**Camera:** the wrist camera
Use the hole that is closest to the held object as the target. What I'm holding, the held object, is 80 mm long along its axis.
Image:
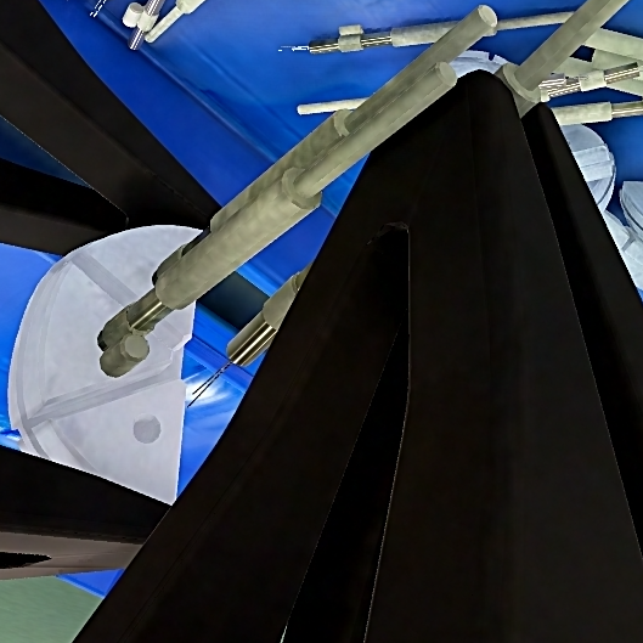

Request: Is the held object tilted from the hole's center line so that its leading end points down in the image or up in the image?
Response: Down

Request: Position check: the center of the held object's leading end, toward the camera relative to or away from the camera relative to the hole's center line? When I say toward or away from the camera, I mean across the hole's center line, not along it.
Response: Away

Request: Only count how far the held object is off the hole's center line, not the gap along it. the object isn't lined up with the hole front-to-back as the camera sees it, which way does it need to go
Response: forward, toward the camera

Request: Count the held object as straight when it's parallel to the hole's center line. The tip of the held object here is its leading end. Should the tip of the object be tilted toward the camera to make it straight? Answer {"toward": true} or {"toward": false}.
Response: {"toward": false}
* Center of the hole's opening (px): x=145, y=428
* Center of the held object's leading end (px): x=190, y=400
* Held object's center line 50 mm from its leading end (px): x=457, y=144
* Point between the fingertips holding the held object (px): x=467, y=106
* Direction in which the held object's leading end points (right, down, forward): [-0.65, 0.59, 0.49]
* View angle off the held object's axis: 39.8°
